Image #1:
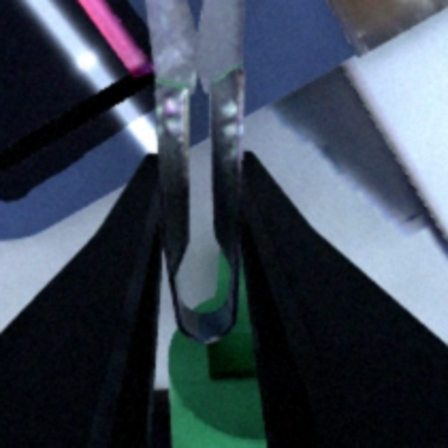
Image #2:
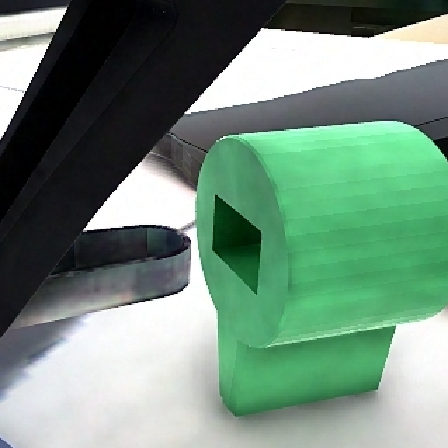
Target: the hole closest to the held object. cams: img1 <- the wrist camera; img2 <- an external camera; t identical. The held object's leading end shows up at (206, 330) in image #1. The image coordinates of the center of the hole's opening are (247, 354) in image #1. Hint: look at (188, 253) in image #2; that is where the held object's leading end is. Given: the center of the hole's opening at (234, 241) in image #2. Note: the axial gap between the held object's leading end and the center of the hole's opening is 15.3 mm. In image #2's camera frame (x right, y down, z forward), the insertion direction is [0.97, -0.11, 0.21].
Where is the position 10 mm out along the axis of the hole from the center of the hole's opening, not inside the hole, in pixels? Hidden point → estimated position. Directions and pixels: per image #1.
(247, 327)
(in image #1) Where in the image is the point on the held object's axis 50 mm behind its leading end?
(202, 163)
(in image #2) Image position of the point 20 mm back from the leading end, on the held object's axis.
(85, 268)
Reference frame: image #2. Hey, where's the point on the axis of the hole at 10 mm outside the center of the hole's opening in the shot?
(190, 247)
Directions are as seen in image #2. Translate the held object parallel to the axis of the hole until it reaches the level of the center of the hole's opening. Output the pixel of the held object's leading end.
(262, 243)
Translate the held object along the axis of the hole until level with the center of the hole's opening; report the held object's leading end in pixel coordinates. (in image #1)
(206, 372)
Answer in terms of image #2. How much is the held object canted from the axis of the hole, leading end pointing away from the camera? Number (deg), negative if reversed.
0
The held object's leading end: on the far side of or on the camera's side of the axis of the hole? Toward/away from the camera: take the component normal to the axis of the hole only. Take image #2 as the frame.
Camera's side
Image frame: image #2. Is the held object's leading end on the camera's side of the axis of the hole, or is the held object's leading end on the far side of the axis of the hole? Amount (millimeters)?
Camera's side, 12.5 mm
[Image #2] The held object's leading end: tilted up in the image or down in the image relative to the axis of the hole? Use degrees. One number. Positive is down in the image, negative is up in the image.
0
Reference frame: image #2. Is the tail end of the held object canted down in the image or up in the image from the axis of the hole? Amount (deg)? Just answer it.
0 degrees
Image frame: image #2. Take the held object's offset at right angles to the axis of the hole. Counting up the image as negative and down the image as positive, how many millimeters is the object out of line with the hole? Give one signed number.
+1.2 mm
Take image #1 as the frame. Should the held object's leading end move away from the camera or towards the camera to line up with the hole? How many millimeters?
Away, 5.9 mm
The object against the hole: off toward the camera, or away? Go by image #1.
toward the camera
